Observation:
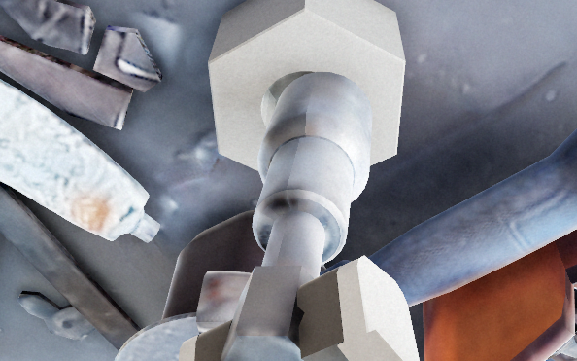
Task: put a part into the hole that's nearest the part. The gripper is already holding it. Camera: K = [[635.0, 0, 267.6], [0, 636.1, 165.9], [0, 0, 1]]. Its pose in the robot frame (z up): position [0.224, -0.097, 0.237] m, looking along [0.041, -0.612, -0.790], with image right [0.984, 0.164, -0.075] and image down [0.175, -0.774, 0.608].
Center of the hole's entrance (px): (305,111)
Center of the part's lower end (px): (323,116)
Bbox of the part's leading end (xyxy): [276, 70, 372, 158]
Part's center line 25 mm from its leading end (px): (316,151)
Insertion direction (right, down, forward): [0.08, -0.61, 0.79]
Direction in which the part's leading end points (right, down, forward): [0.17, -0.50, 0.85]
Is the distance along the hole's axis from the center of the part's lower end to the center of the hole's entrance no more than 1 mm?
No
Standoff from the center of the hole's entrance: 17.8 mm
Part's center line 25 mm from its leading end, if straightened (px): (323,161)
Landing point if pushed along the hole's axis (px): (324,89)
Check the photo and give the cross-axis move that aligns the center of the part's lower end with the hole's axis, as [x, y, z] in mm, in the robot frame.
[-4.5, -10.5, 0.0]
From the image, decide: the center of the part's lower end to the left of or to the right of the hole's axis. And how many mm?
6.3 mm right
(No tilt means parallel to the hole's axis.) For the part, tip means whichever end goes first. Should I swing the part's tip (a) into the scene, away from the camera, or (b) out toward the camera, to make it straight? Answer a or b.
b
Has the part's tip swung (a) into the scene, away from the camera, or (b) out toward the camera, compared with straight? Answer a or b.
a
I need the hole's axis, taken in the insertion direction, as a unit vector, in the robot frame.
[0.00, 0.00, -1.00]
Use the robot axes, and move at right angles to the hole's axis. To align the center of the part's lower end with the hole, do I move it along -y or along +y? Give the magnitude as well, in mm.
10.5 mm -y
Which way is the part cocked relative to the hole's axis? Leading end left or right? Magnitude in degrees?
5 degrees right
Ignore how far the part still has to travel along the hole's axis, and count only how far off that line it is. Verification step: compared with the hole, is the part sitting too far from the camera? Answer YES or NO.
NO
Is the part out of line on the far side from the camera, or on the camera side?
On the camera side, 9.5 mm.
